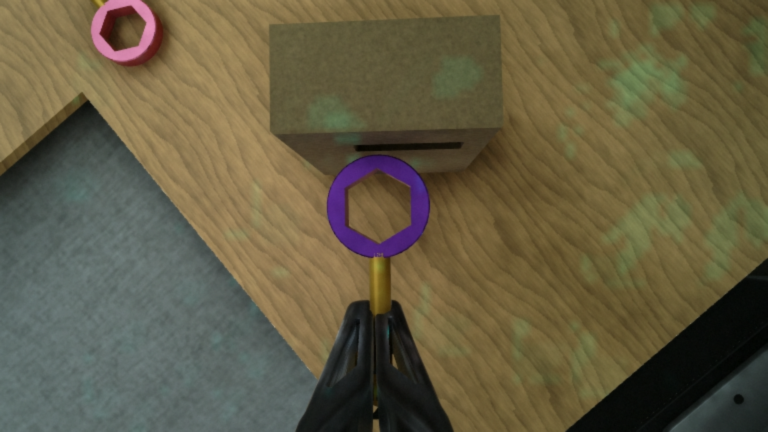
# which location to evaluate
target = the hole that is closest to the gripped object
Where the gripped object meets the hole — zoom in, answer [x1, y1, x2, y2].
[240, 70, 580, 410]
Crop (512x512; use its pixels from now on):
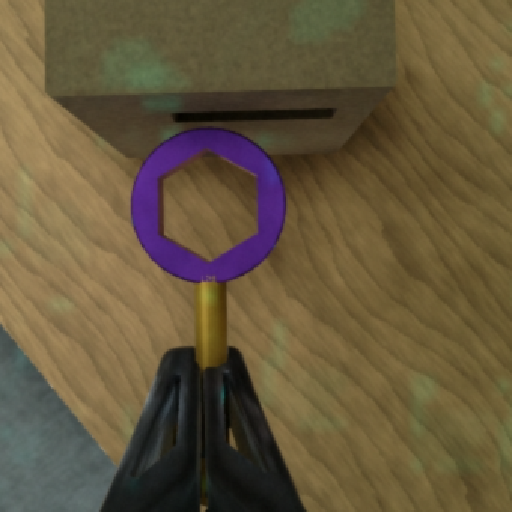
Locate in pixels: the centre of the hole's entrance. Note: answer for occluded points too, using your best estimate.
[253, 115]
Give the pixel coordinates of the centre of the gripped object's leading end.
[208, 129]
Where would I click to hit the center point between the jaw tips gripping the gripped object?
[211, 357]
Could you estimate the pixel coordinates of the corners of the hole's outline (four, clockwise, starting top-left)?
[169, 113], [338, 108], [331, 118], [174, 122]
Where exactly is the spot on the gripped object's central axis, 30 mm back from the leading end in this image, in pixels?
[210, 339]
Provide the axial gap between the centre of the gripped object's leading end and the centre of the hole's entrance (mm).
3 mm
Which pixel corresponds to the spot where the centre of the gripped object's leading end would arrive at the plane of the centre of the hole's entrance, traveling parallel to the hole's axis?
[207, 109]
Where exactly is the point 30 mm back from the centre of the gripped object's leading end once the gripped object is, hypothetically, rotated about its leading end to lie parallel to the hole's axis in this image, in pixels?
[211, 340]
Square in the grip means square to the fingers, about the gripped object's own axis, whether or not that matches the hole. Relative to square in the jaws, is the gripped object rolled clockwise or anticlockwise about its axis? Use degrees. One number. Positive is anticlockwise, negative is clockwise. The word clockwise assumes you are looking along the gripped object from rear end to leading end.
6
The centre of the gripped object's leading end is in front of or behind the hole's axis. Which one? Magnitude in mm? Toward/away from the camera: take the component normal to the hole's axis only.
In front, 5 mm
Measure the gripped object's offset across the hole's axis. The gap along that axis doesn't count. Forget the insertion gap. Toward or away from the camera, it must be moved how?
Away from the camera
